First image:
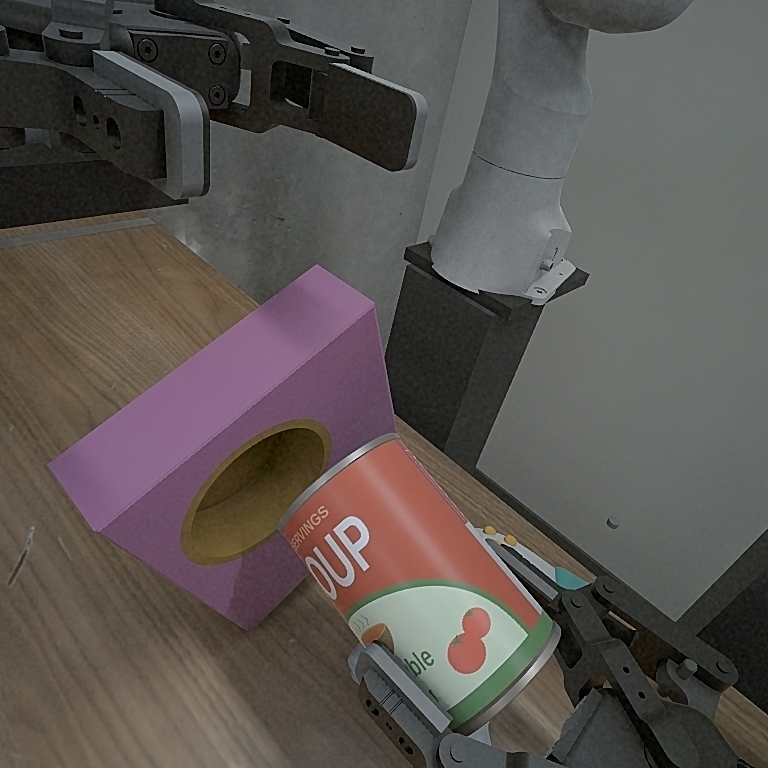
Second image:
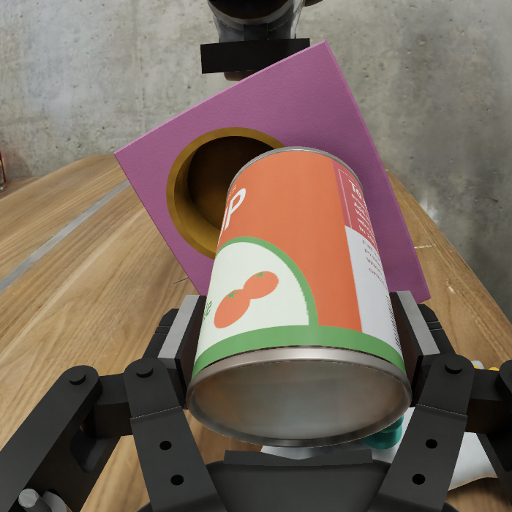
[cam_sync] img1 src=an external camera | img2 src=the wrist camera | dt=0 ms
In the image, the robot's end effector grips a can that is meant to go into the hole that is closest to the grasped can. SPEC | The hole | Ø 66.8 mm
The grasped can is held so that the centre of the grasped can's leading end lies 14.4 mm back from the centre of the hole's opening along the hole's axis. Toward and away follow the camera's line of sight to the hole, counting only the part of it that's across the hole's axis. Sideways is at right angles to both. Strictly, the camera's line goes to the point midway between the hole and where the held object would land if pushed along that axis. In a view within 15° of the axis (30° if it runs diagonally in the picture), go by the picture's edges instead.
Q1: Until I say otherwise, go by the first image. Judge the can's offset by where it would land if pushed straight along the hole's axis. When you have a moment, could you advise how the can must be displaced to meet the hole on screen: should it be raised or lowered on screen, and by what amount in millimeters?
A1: Lowered, 25.8 mm

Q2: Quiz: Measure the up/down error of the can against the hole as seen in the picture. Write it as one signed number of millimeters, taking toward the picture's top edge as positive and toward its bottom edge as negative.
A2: +25.8 mm

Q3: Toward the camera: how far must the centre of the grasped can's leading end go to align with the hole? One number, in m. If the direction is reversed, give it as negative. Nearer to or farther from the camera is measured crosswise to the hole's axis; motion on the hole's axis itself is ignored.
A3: +0.0158

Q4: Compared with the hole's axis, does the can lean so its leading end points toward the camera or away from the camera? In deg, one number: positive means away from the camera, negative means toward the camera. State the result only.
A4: -13.8

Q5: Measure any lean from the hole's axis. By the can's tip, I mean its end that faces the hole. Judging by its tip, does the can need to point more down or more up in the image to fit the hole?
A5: down
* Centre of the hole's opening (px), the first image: [263, 493]
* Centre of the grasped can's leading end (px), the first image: [339, 481]
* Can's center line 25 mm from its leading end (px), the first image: [375, 527]
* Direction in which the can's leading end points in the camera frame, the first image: [-0.63, -0.73, 0.28]
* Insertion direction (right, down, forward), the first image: [-0.71, -0.53, 0.46]
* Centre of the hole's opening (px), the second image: [236, 200]
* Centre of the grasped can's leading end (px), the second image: [295, 208]
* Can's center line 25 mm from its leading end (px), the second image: [296, 243]
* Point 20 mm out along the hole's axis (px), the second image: [230, 214]
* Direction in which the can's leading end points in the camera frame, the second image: [0.05, -0.59, 0.81]
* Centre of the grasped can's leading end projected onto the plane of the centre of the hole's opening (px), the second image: [295, 198]
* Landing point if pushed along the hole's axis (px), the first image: [318, 462]

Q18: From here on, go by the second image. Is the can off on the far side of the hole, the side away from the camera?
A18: No

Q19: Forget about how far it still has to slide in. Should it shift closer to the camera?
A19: No
